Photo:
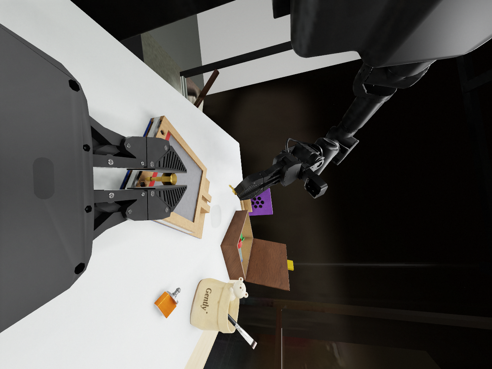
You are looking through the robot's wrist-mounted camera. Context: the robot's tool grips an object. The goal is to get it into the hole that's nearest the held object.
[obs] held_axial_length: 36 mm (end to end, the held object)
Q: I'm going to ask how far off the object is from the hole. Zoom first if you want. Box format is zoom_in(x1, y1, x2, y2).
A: zoom_in(100, 130, 200, 230)
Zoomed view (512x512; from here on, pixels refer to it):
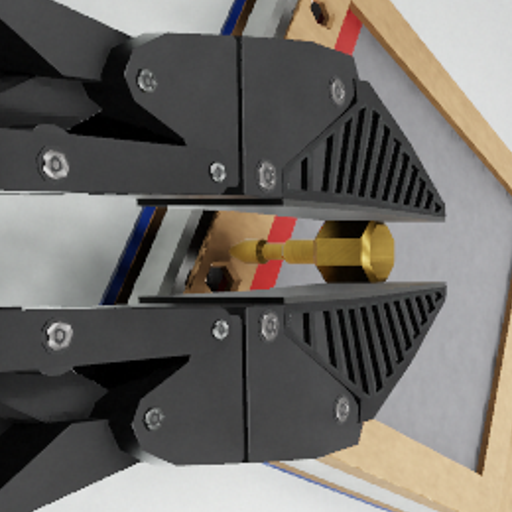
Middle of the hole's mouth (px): (223, 280)
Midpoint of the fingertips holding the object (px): (388, 251)
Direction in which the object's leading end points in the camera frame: [-1.00, 0.00, 0.03]
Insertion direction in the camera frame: [-0.97, 0.10, 0.22]
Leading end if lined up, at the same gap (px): (227, 280)
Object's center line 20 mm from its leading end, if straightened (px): (303, 242)
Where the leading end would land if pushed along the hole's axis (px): (228, 252)

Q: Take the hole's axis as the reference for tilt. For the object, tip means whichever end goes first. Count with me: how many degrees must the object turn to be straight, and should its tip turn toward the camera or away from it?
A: 10 degrees, away from the camera.

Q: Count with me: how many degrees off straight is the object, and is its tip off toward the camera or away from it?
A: 10 degrees, toward the camera.

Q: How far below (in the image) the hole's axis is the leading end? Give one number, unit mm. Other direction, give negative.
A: -6.6

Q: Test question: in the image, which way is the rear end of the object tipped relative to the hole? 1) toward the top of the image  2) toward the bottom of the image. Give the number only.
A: 2

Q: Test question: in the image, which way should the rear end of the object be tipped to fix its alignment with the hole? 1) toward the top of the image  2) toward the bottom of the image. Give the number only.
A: 1

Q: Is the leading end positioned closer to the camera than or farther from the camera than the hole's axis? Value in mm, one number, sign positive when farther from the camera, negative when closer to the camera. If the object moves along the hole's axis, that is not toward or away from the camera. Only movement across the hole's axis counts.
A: 2.7

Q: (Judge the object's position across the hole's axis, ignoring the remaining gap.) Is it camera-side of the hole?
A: No.
